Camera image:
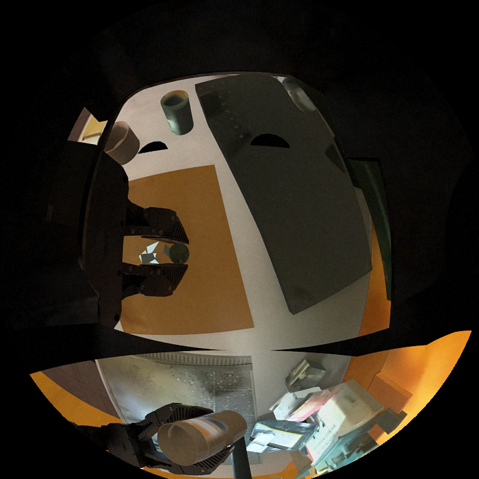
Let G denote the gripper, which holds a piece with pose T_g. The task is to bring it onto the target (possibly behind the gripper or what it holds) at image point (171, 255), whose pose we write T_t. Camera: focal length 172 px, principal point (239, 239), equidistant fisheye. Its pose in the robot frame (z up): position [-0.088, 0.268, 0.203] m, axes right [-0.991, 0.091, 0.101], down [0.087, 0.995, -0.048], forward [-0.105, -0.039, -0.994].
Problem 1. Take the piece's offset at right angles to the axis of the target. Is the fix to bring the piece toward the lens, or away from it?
Away from the lens, 14.6 mm.

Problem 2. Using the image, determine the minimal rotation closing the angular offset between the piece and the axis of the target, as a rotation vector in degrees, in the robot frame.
[2, -15, 0]

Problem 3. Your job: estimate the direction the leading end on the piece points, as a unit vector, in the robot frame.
[-0.26, -0.04, -0.96]

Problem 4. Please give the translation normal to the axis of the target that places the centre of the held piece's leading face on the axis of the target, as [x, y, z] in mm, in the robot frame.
[14.6, 1.3, 0.0]

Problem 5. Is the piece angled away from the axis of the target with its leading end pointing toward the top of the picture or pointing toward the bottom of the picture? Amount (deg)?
Hard to tell from this view: probably between 28 degrees up and 13 degrees down. A closer look or another angle would help.

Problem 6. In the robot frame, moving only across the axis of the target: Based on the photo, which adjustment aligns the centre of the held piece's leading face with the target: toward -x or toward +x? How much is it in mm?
+x, 14.6 mm

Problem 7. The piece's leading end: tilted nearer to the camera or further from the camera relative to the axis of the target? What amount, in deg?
Can't tell exactly from this view: probably between 36 degrees nearer and 6 degrees further. A closer look or another angle would help.

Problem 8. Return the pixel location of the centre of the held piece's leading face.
(180, 253)

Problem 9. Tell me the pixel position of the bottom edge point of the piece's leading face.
(182, 263)

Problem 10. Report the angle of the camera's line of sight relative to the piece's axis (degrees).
29 degrees

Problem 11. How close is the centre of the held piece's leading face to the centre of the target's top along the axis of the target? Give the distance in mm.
Unclear from this far: about 0 to 17 mm. A closer look would settle it.

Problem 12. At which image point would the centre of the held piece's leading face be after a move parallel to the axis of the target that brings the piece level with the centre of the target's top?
(181, 253)
